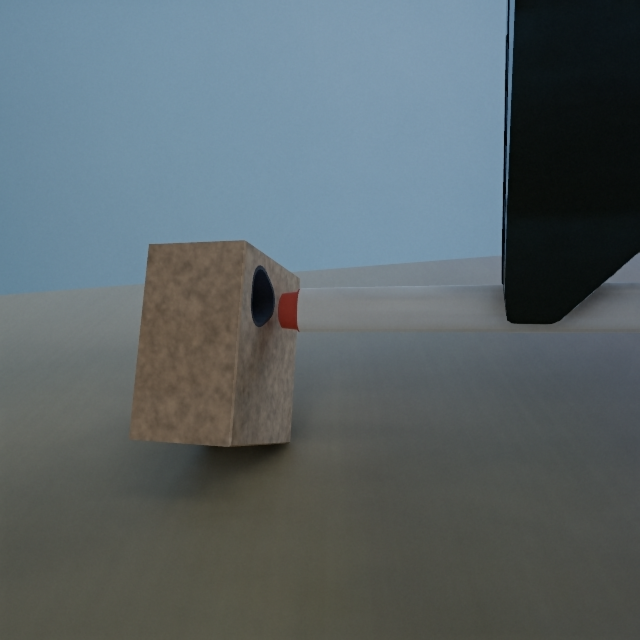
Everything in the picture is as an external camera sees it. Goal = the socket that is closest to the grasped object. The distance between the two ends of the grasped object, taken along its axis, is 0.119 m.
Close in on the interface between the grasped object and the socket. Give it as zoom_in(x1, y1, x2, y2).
zoom_in(210, 170, 430, 390)
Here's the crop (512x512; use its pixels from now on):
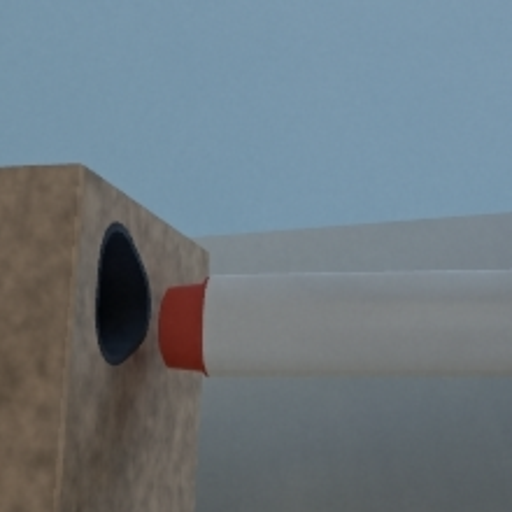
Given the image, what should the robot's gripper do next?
Swing the grasped object's tail end 3° towards the camera, pivoting on its leading end. Shift the grasped object 3.9 mm up in the image and 4.9 mm towards the camera. Then guide it straight in.
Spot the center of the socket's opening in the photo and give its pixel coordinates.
(122, 296)
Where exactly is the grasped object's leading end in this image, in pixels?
(168, 329)
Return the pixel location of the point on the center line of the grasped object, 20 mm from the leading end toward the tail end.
(328, 327)
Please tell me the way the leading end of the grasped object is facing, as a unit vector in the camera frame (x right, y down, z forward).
[-0.97, 0.00, 0.26]
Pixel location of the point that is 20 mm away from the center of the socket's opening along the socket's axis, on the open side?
(282, 295)
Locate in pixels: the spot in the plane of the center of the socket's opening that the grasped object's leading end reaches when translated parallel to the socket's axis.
(138, 329)
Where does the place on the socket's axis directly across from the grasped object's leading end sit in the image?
(152, 296)
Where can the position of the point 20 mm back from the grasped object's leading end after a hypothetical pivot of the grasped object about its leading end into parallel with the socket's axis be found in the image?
(326, 328)
